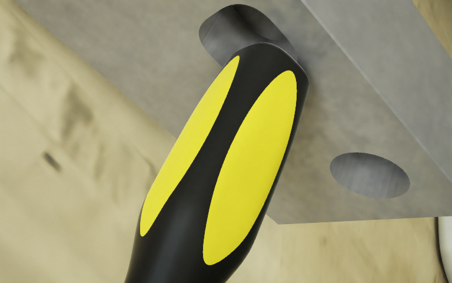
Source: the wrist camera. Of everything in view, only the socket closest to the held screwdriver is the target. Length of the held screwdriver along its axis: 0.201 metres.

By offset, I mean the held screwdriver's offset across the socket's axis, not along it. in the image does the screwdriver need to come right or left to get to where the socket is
left
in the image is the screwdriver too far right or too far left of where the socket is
too far right
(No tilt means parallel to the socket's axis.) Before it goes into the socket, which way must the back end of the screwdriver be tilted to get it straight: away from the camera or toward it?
The back end must be tilted 6° toward the camera.
